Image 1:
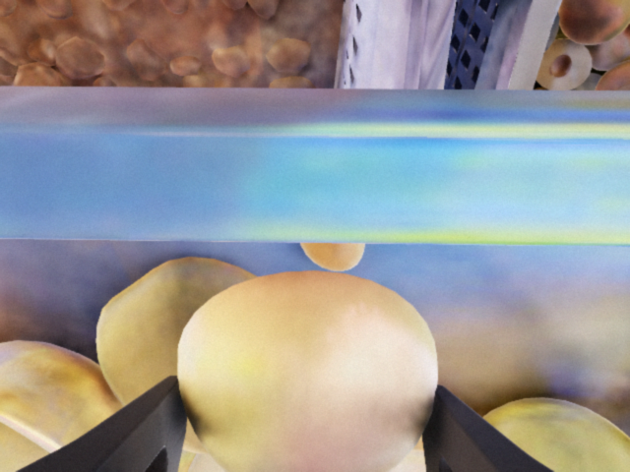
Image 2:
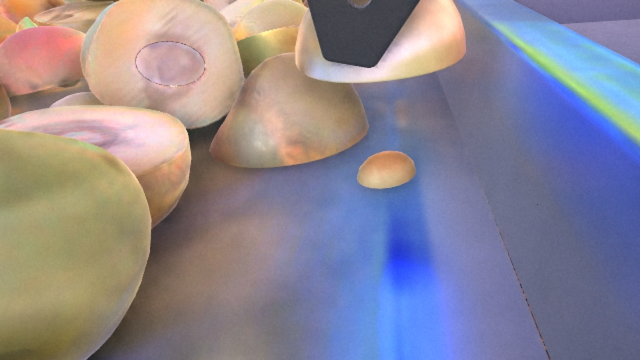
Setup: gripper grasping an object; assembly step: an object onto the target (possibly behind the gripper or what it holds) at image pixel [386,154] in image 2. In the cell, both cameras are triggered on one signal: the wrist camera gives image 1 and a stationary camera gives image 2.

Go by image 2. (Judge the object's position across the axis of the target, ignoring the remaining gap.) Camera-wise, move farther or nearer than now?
Nearer
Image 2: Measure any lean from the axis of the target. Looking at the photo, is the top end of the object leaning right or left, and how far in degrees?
Left, 2°
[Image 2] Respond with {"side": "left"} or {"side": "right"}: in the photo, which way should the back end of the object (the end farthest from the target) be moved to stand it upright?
{"side": "right"}
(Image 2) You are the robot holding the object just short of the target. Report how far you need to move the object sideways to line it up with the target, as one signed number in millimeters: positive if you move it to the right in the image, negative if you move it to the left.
+3.5 mm
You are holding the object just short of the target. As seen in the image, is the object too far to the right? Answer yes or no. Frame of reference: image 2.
No
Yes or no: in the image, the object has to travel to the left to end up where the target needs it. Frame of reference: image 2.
No
